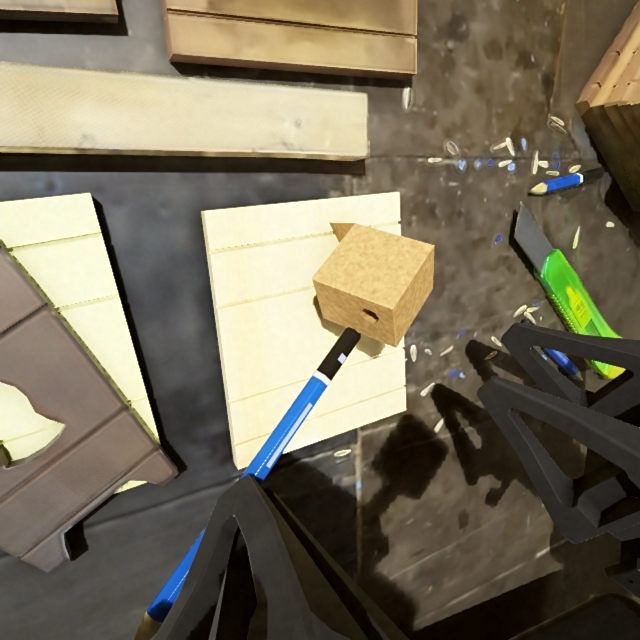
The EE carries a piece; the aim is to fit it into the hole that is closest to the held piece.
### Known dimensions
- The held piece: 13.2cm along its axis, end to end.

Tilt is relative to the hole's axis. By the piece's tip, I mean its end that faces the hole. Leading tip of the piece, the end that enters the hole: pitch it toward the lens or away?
Away
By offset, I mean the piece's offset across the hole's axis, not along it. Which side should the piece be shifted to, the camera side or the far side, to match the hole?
The far side, 3 mm.
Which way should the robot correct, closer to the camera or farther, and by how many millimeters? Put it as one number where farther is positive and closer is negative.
+3 mm
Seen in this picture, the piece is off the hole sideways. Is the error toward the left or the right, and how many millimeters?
Toward the left, 2 mm
